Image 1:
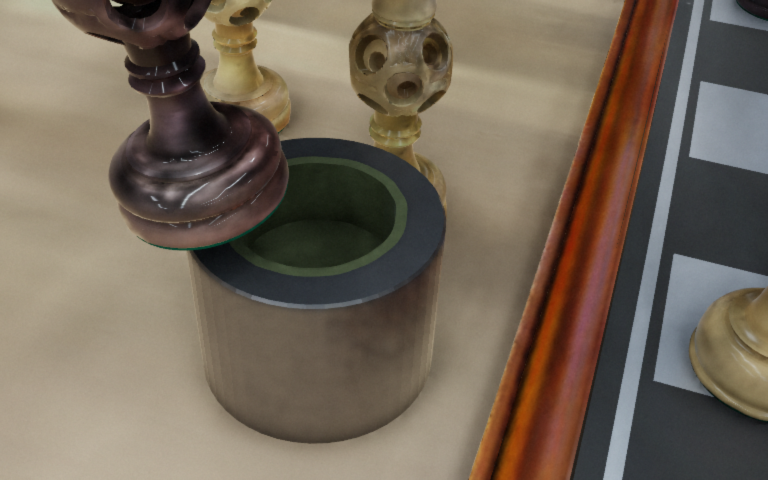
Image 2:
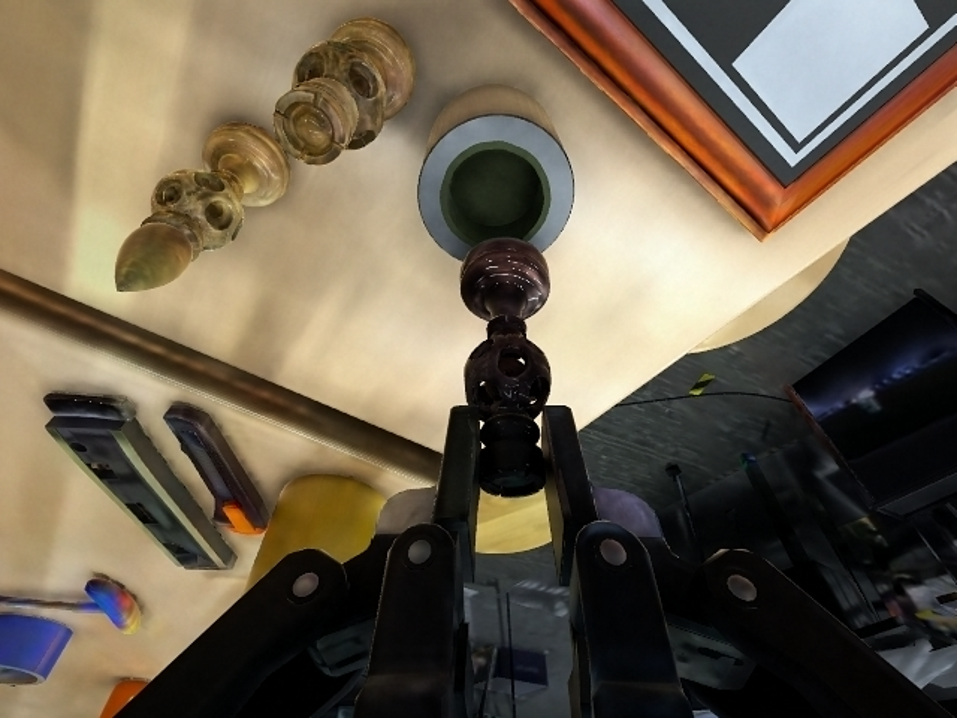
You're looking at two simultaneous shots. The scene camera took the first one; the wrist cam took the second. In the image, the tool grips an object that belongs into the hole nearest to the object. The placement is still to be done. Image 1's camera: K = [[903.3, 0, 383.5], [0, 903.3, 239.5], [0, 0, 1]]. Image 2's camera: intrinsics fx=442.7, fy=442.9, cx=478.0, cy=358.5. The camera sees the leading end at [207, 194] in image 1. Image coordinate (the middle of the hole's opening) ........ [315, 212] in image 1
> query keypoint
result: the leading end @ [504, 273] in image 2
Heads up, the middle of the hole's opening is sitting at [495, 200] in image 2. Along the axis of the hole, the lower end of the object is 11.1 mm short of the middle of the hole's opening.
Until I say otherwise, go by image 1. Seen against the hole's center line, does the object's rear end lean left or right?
left
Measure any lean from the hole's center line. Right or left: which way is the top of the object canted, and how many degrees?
Left, 9 degrees
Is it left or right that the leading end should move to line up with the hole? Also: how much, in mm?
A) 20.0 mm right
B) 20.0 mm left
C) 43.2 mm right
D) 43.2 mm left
A
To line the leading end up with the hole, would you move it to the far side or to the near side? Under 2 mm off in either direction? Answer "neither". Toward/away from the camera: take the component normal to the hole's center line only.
far side
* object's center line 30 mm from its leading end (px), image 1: [162, 52]
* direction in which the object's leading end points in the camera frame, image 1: [0.11, 0.72, 0.68]
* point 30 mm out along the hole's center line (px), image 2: [499, 244]
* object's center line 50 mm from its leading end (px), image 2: [509, 392]
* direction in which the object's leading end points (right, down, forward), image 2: [0.01, -0.78, 0.63]
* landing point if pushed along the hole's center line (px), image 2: [503, 256]
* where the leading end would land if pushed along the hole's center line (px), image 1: [213, 239]
